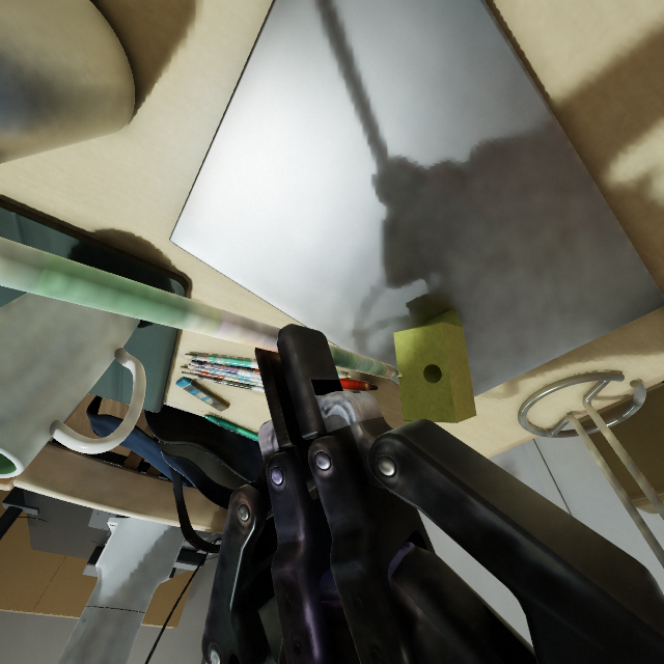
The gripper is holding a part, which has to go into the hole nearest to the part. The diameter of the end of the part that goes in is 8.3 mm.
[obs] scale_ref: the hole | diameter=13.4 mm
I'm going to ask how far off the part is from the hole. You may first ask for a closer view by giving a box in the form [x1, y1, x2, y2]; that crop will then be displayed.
[350, 320, 460, 430]
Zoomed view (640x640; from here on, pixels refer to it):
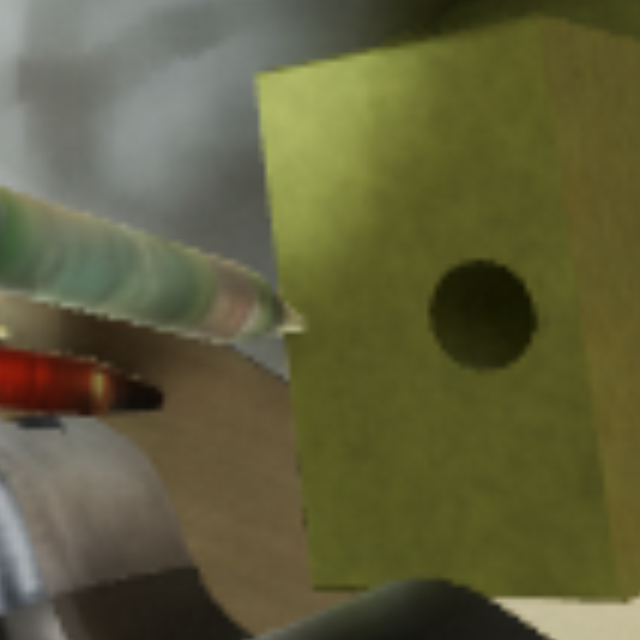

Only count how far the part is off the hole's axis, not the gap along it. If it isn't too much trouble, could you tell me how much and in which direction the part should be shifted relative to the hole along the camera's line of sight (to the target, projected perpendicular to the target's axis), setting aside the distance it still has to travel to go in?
5.2 mm toward the camera

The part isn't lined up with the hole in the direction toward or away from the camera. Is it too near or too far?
Too far

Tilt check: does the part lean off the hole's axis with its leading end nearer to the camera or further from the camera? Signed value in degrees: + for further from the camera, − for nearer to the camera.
7

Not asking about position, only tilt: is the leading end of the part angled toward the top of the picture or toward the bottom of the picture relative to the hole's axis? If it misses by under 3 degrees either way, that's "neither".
Down

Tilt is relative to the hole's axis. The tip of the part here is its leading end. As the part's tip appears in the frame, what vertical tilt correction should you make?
Tip tilted up

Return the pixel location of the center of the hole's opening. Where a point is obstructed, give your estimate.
(481, 315)

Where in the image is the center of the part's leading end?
(300, 323)

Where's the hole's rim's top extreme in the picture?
(475, 259)

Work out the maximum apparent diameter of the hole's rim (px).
114

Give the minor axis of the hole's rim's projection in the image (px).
104

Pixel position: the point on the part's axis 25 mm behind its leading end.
(196, 293)

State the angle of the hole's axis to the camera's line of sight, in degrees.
24

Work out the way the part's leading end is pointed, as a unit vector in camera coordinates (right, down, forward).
[0.60, 0.23, 0.77]

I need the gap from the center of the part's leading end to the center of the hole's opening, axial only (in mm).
34.2

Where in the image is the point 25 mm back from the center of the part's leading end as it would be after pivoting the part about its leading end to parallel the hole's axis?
(171, 329)

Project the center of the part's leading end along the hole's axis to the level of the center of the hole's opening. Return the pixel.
(441, 316)

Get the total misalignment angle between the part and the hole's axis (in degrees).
10
